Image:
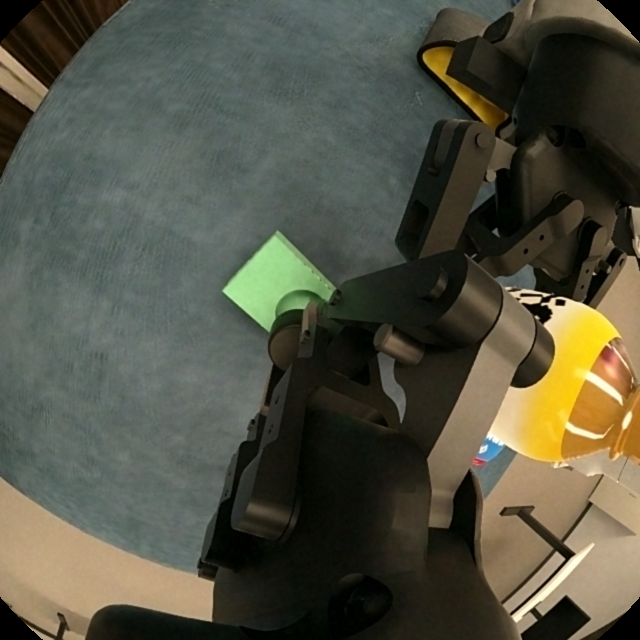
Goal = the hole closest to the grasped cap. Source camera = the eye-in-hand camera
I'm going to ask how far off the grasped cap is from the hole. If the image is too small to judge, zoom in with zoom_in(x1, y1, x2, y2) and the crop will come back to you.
zoom_in(260, 290, 370, 400)
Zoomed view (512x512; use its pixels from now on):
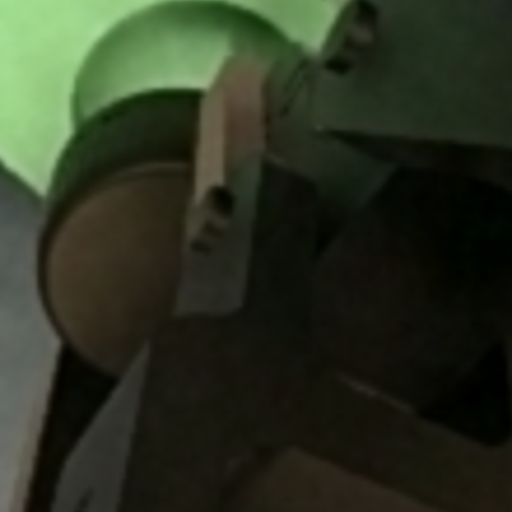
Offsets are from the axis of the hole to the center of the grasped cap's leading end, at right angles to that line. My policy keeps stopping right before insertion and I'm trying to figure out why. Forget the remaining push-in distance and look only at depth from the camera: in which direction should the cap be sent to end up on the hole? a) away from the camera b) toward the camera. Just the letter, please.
b
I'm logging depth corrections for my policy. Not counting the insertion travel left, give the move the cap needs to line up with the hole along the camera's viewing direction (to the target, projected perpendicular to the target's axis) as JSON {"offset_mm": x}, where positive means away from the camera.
{"offset_mm": -2}
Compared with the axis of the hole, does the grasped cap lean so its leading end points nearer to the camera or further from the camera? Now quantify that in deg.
0°
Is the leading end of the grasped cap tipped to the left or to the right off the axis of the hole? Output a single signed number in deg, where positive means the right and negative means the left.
1
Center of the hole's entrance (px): [193, 114]
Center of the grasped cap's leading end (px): [177, 205]
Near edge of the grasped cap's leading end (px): [175, 85]
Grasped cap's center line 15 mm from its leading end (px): [175, 275]
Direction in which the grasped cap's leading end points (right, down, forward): [-0.05, -0.43, 0.90]
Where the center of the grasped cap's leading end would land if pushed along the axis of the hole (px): [177, 125]
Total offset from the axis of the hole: 3 mm
